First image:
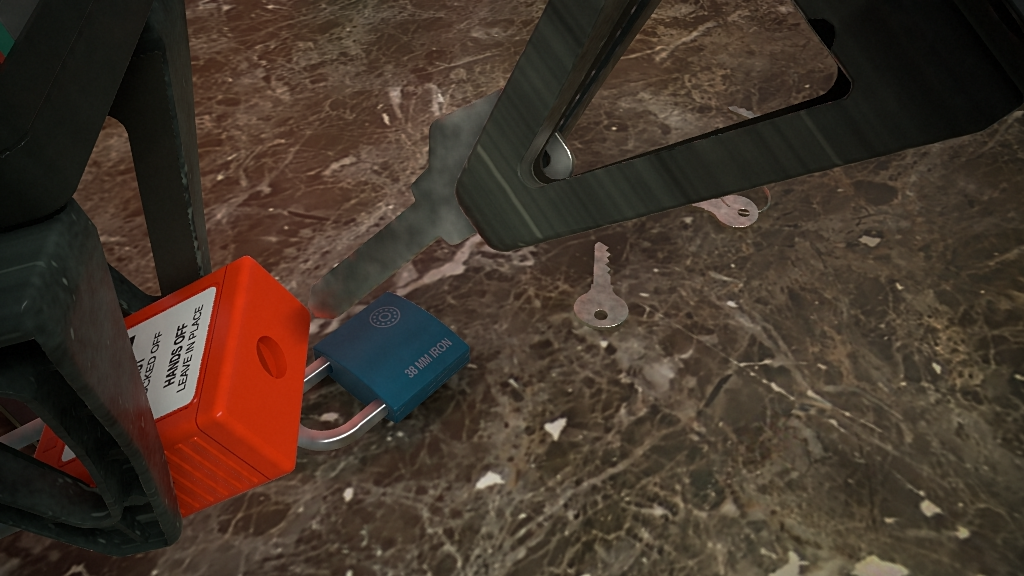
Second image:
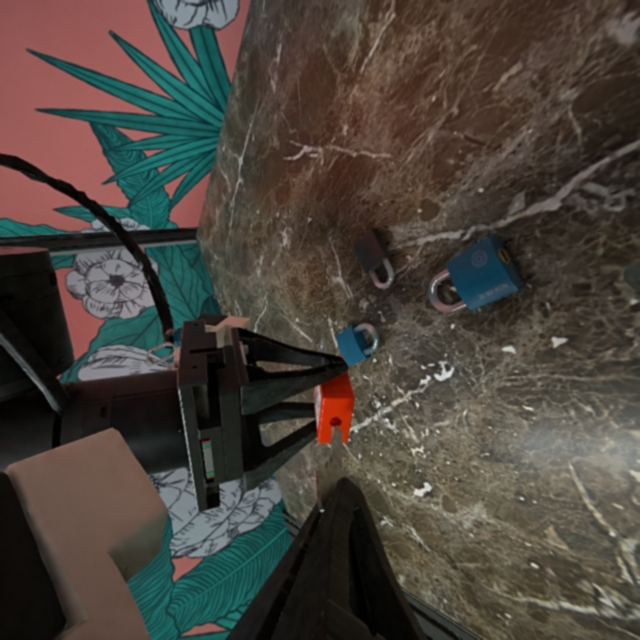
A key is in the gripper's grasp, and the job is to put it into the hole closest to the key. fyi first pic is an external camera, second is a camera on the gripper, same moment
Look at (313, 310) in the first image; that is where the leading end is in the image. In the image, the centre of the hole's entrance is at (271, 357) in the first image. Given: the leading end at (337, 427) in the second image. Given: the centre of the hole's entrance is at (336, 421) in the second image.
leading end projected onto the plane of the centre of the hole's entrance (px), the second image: (335, 415)

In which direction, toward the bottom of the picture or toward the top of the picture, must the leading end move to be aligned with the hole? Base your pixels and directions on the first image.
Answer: down

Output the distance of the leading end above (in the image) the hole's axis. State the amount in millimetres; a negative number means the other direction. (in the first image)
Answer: 4.3

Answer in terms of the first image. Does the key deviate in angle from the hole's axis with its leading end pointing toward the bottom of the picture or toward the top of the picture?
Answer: down

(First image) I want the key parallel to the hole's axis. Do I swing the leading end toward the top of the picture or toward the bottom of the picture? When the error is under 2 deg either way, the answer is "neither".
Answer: up
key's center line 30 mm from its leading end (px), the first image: (434, 213)
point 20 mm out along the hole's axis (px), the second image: (340, 448)

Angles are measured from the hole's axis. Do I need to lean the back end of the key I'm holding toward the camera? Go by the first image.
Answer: No.

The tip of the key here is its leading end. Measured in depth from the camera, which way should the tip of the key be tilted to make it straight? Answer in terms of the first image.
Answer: Toward the camera
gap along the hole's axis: 9.8 mm

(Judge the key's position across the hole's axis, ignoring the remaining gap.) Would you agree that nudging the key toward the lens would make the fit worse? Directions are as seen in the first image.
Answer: No
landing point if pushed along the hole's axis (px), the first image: (271, 331)
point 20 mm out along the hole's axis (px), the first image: (362, 313)

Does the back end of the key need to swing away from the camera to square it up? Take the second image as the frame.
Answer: Yes

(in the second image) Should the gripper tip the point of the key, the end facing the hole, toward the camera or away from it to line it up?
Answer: Toward the camera

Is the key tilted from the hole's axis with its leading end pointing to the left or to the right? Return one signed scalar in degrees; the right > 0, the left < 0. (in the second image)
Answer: 9

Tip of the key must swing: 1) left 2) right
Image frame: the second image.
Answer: 1
